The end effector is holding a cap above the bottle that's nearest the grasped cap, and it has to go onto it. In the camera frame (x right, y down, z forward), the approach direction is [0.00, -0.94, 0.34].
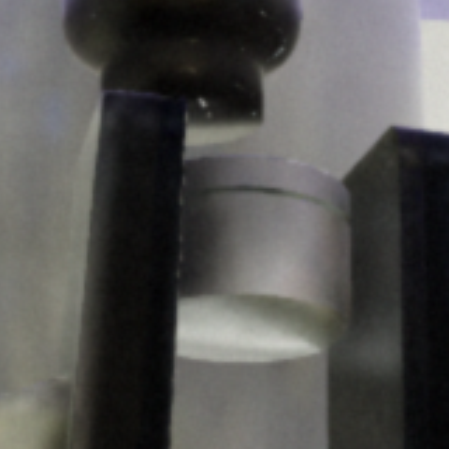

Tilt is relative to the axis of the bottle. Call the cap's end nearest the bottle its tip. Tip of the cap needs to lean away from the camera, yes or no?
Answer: No
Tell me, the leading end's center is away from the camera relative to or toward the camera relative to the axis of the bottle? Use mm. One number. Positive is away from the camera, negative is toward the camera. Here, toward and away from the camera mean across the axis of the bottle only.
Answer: 3.3
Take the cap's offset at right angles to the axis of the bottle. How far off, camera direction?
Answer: 3.3 mm too far from the camera.
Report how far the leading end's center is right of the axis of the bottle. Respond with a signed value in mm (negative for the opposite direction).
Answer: 5.9
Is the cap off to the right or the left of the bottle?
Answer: It's off to the right.
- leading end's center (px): (240, 199)
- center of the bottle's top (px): (180, 120)
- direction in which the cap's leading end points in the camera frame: [0.01, -0.89, 0.46]
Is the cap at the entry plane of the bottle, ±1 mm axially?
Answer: no
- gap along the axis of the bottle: 7.1 mm
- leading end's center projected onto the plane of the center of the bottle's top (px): (240, 131)
